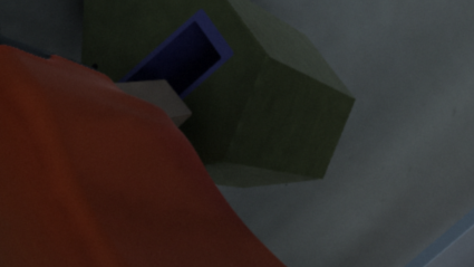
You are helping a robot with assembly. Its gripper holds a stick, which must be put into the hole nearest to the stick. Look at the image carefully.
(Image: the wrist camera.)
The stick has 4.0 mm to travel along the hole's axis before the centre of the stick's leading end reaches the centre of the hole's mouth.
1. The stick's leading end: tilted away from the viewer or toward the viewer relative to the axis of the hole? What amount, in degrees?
8° away
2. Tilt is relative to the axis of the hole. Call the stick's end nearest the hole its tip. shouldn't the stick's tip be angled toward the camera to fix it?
yes
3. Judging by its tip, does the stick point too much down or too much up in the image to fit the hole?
up
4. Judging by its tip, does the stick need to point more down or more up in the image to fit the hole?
down
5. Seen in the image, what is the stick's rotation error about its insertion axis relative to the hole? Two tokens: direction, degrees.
anticlockwise 2
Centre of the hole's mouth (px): (167, 74)
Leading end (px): (142, 131)
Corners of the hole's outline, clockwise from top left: (115, 90), (195, 20), (222, 58), (139, 128)
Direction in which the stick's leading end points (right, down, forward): [0.40, 0.00, 0.91]
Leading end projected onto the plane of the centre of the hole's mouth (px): (154, 133)
